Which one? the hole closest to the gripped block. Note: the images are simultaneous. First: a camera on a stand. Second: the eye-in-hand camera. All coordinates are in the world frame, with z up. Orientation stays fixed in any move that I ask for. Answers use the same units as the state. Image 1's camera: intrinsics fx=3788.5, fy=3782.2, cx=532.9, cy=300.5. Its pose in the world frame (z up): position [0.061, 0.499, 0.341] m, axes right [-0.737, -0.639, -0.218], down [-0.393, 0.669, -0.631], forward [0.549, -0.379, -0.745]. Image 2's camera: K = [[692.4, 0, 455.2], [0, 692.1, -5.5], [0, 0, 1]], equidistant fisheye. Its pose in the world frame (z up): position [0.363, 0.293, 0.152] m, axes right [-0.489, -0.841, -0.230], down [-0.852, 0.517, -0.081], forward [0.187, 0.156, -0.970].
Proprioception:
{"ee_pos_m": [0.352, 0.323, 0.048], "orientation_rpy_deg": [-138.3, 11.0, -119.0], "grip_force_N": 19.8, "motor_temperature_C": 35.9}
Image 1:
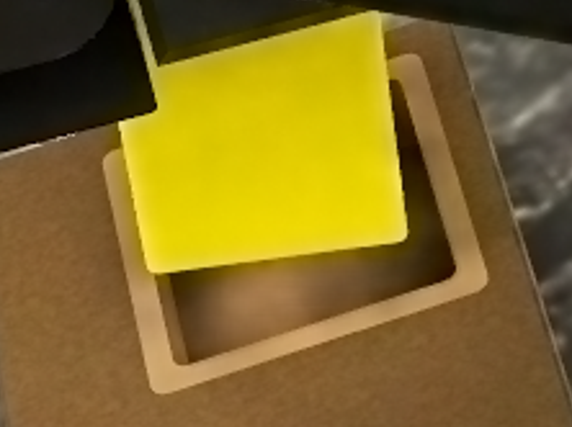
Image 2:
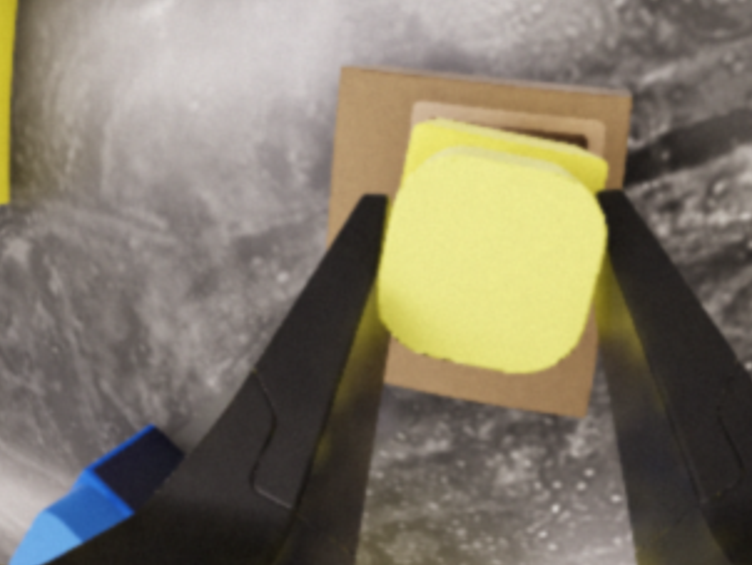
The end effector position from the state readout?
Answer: [0.352, 0.323, 0.048]
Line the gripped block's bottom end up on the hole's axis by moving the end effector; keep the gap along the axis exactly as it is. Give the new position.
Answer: [0.350, 0.324, 0.048]
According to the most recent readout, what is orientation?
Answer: [-138.3, 11.0, -119.0]
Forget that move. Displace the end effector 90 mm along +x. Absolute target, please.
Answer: [0.442, 0.323, 0.048]
